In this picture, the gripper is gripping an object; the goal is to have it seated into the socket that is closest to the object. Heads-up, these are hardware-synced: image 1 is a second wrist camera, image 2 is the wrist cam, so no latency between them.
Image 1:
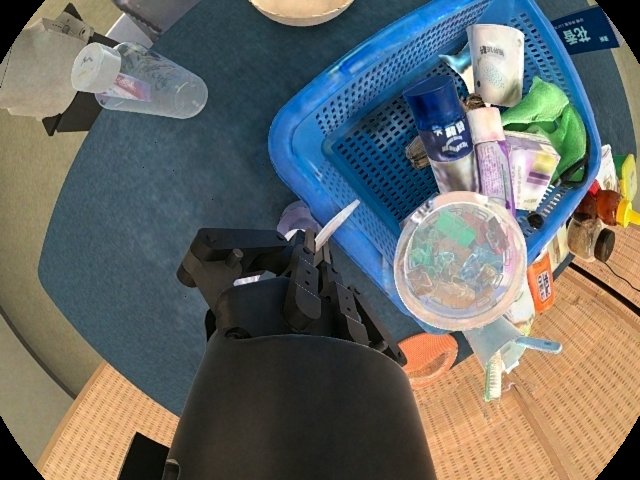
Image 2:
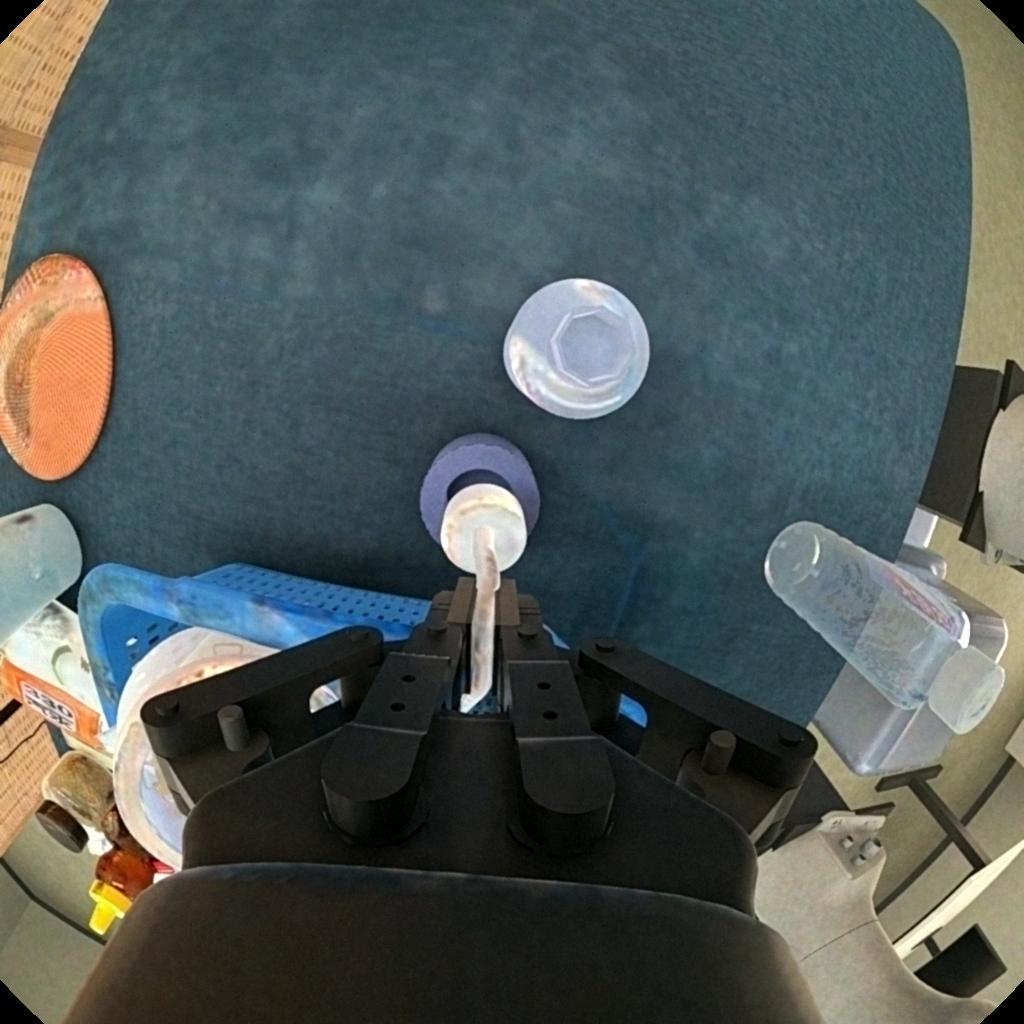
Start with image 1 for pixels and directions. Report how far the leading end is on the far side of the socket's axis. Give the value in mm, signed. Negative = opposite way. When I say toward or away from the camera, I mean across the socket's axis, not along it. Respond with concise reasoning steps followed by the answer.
Image 1: leading end at (298,244), socket at (303,232)
Image 2: leading end at (484,519), socket at (479,503)
Let g be the gap along the axis, d the offset away from image 1's camera, and s the offset to the right in image 1
s ≈ -3.4 mm
In image 1 it looks 11.3 mm out along the axis: 0.32 g + 0.95 d + 0.02 s = 11.3
In image 2 it looks 5.9 mm out along the axis: 0.28 g - 0.8 d + 0.53 s = 5.9
Solving: g = 31.4 mm, d = 1.4 mm
Answer: 1.4

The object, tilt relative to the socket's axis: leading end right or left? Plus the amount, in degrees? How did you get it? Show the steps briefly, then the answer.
Leading end at (298,244)
10 mm back along its center line: (298,247)
If it were straight, that would be at (297,248)
The difference has a component of 0.7 px right
At about 1.13 px/mm, that's 0.7 / 1.13 = 0.6 mm
Its back end leans asin(0.6 / 10) = 3° that way, so its leading end points left
Answer: left, 3°

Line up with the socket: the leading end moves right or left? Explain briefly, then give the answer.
Leading end at (298,244), socket at (303,232)
Gap along the axis ≈ 31.7 mm
Pushed straight in, it lands at (299,233)
Its miss has a component of 3.3 px left
Scale that way ≈ 0.96 px/mm
Offset = 3.3 / 0.96 = 3.4 mm
Answer: right
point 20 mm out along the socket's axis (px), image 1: (302,239)
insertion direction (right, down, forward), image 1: [-0.04, -0.34, 0.94]
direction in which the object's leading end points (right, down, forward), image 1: [-0.11, -0.25, 0.96]
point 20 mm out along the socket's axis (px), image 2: (478,517)
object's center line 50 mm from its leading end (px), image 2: (483,590)
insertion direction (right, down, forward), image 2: [-0.05, -0.29, 0.95]
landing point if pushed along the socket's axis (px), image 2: (484,497)

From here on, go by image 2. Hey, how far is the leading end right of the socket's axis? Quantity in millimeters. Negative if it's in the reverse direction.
2.1
